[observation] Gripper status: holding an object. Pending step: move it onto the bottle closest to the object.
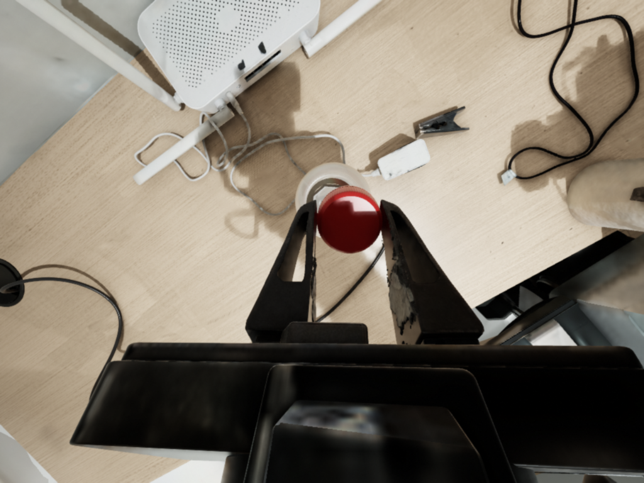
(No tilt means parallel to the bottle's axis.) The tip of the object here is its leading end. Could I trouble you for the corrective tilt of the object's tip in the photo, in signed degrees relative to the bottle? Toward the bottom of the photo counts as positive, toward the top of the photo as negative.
+9°
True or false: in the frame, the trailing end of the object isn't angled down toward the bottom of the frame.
False
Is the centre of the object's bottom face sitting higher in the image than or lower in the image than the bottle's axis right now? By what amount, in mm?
lower, 4.4 mm
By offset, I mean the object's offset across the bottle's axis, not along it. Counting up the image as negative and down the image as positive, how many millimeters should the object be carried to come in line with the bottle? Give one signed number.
-4.4 mm
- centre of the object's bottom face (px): (348, 215)
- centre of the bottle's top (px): (330, 205)
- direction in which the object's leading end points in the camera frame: [0.05, -0.35, 0.94]
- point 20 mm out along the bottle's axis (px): (329, 207)
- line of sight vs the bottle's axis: 3°
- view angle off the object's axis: 15°
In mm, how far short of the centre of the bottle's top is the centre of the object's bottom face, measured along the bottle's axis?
Hard to tell when looking along the axis: roughly 10 to 26 mm. A look from the side would help.
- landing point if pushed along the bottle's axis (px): (347, 212)
